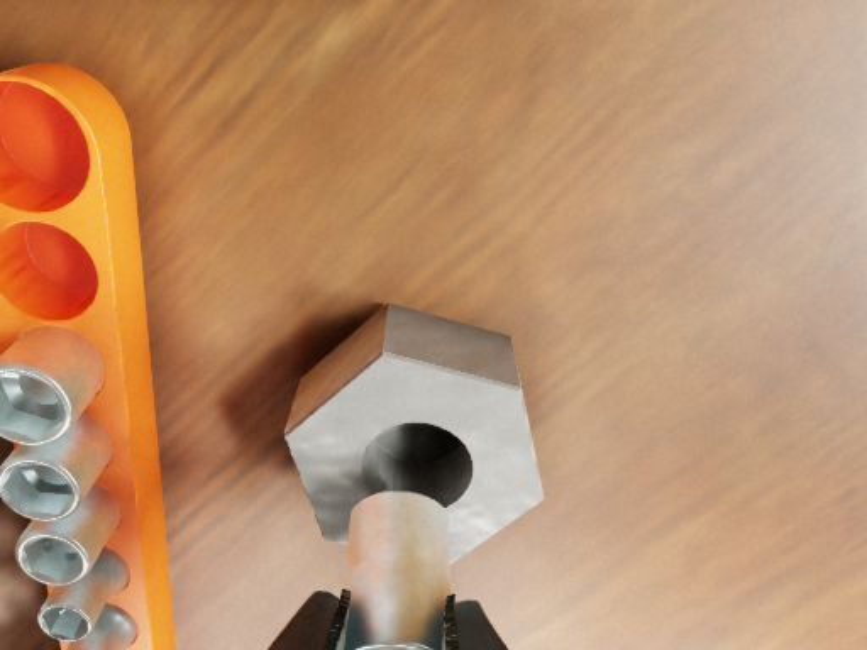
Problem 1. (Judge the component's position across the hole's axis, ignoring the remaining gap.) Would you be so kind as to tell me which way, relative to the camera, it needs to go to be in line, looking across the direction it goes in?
Toward the camera
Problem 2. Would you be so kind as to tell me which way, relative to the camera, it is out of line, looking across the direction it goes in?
Away from the camera
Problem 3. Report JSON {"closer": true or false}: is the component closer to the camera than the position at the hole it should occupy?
{"closer": false}
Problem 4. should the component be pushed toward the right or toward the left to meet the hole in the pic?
toward the right
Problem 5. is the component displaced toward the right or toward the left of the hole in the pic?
toward the left
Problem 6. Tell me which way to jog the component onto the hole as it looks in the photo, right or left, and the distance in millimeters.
Right, 2.1 millimeters
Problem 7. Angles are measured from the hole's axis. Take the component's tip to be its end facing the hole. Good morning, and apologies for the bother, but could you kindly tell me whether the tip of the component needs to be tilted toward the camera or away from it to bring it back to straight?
Away
